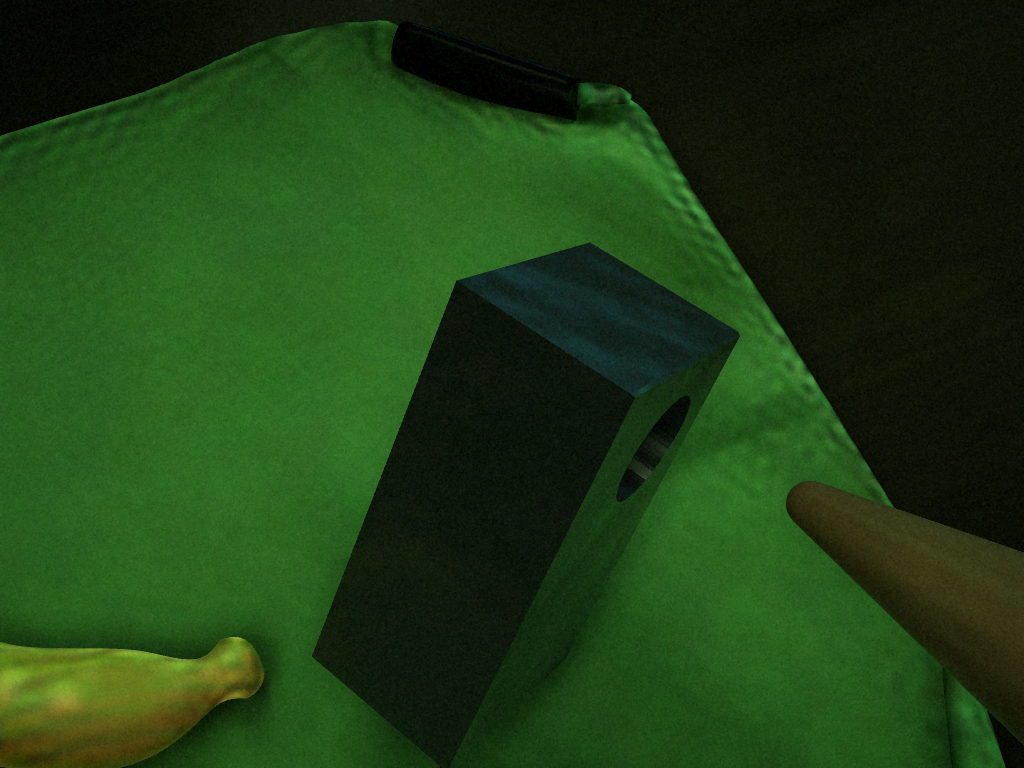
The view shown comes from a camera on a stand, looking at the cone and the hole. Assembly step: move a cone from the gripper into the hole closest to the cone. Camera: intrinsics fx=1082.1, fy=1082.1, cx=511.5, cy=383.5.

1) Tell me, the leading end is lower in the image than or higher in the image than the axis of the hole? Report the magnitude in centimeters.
higher, 0.55 cm

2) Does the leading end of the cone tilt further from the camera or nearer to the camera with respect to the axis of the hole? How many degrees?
further, 4°

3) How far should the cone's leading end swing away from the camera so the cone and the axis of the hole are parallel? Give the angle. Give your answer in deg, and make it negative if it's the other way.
-4

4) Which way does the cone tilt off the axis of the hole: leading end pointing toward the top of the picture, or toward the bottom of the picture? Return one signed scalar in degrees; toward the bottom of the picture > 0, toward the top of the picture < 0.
1
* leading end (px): (789, 491)
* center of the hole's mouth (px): (653, 449)
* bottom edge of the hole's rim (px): (618, 502)
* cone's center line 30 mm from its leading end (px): (996, 620)
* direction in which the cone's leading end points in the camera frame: [-0.77, -0.50, 0.39]
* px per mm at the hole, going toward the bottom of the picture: 7.0
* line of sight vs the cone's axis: 82°
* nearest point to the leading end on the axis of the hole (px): (767, 524)
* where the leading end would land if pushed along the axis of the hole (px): (674, 416)
